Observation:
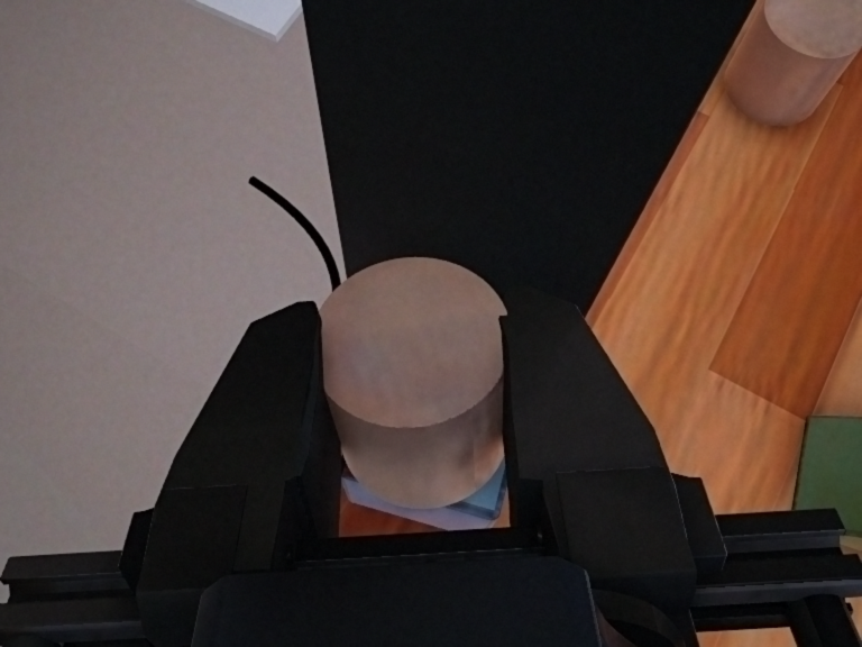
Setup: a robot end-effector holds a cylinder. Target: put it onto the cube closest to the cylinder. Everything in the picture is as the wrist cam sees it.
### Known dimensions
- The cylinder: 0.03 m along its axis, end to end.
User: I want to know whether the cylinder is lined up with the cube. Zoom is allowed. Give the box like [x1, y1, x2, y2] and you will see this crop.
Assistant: [210, 240, 610, 640]
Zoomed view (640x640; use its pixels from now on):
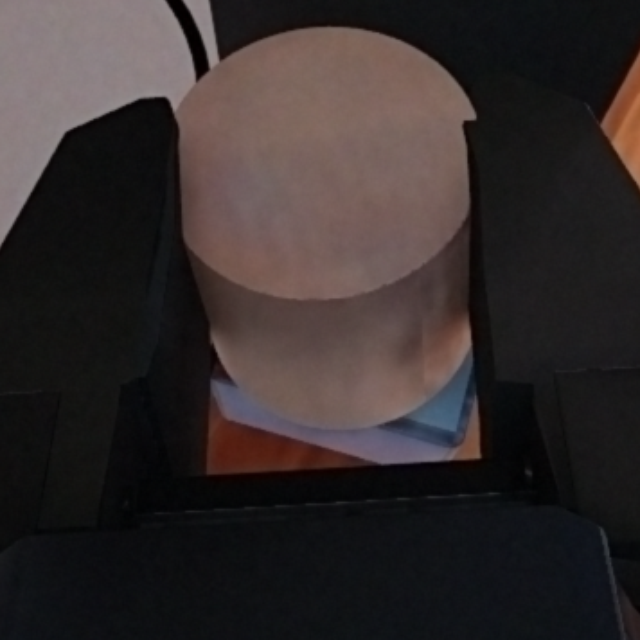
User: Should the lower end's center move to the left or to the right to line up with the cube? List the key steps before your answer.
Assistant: Lower end at (343, 302), cube at (366, 284)
Gap along the axis ≈ 6.5 mm
Pushed straight on, it lands at (342, 316)
Its miss has a component of 24.4 px to the left
Scale that way ≈ 8.79 px/mm
Offset = 24.4 / 8.79 = 2.8 mm
=> Right
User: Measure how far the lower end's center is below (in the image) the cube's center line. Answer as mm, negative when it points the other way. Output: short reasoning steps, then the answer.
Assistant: Lower end at (343, 302), cube at (366, 284)
Gap along the axis ≈ 6.5 mm
Pushed straight on, it lands at (342, 316)
Its miss has a component of 32.6 px toward the bottom of the picture
Scale that way ≈ 8.58 px/mm
Offset = 32.6 / 8.58 = 3.8 mm
=> 3.8
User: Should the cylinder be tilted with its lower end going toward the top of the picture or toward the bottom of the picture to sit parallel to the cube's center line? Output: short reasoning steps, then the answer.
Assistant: Lower end at (343, 302)
20 mm back along its center line: (329, 208)
If it were straight, that would be at (347, 248)
The difference has a component of 41.7 px toward the top of the picture
At about 10.04 px/mm, that's 41.7 / 10.04 = 4.2 mm
Its top leans asin(4.2 / 20) = 12° that way, so its lower end points toward the bottom of the picture
=> Up
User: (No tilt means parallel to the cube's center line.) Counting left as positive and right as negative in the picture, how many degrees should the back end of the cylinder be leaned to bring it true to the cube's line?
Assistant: -5°
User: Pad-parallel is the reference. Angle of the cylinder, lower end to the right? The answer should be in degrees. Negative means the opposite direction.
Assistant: 0
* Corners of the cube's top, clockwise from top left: (277, 132), (525, 199), (464, 450), (199, 374)
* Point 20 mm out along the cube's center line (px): (374, 231)
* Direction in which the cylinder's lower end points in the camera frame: [0.06, 0.56, 0.83]
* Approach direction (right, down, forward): [-0.03, 0.37, 0.93]
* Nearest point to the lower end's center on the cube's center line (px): (369, 268)
